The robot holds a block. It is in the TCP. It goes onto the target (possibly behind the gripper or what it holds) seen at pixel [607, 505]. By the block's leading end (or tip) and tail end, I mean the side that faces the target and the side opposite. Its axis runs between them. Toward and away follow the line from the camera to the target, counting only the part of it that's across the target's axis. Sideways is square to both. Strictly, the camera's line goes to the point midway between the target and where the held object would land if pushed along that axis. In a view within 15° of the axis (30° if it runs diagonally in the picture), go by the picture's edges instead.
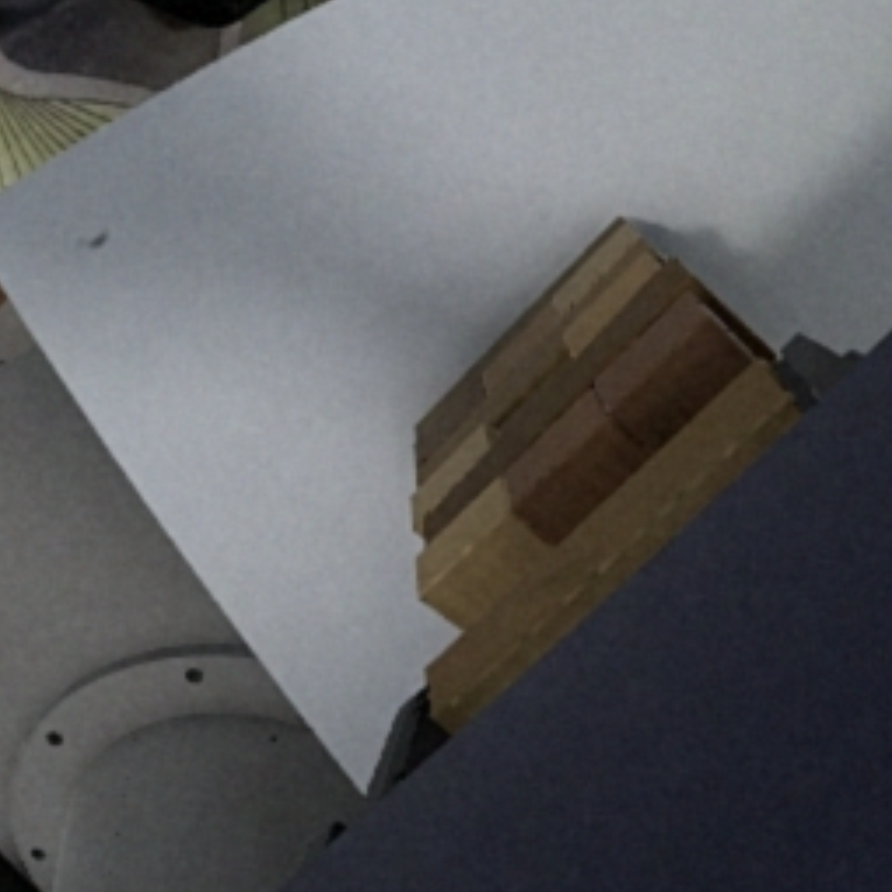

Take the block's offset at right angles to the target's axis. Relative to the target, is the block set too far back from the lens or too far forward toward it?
Too far forward toward the lens, 2 mm.
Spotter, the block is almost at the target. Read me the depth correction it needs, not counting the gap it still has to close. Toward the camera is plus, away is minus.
-2 mm
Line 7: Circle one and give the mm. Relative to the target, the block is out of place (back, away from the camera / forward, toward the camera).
Forward, toward the camera, 2 mm
